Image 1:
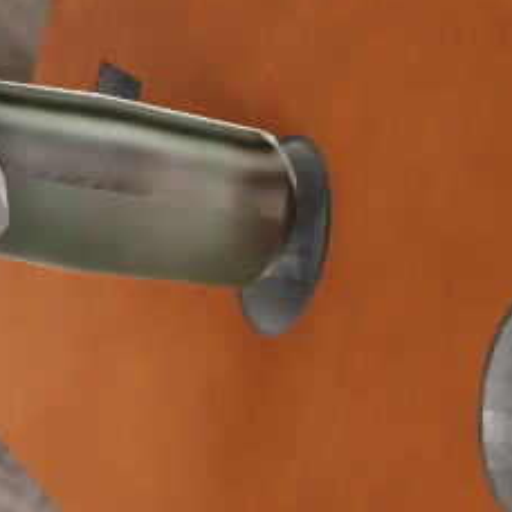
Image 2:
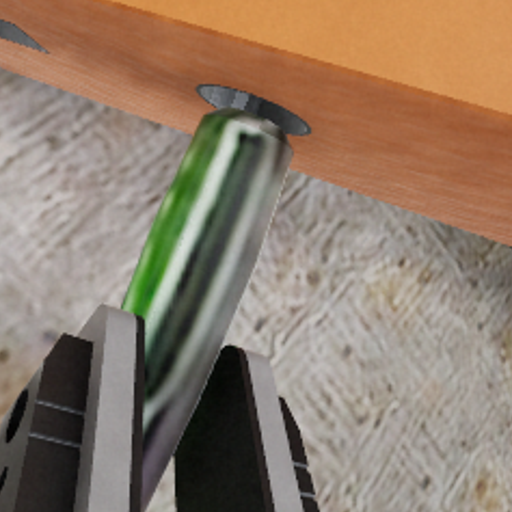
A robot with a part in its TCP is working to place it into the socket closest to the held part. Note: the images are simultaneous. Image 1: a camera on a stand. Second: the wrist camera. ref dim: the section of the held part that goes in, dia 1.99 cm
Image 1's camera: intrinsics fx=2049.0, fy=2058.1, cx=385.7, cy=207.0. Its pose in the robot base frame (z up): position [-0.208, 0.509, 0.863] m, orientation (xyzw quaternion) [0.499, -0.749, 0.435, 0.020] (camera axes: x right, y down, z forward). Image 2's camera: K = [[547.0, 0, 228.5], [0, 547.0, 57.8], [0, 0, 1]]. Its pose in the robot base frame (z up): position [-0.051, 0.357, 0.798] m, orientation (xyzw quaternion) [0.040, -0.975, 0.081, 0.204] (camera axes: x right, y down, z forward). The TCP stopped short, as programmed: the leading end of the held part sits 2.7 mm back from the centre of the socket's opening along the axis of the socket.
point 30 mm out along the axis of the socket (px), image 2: [198, 255]
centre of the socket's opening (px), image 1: [280, 235]
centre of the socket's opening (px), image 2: [252, 111]
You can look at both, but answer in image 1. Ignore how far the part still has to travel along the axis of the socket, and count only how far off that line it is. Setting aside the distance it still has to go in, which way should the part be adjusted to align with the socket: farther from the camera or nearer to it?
Farther
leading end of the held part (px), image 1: [271, 213]
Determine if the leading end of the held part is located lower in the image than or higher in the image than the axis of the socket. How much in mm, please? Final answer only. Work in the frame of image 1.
higher, 2.4 mm
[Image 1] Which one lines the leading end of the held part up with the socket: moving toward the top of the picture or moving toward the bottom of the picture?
down
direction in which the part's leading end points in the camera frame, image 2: [0.38, -0.88, 0.29]
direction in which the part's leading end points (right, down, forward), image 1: [0.87, 0.15, 0.47]
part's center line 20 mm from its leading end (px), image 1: [120, 189]
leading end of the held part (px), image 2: [252, 121]
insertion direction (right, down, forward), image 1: [0.86, 0.15, 0.49]
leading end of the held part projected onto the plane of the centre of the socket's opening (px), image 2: [257, 109]
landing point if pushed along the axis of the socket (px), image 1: [290, 217]
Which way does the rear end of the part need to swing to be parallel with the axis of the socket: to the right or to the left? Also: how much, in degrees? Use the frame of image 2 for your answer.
right, 1°
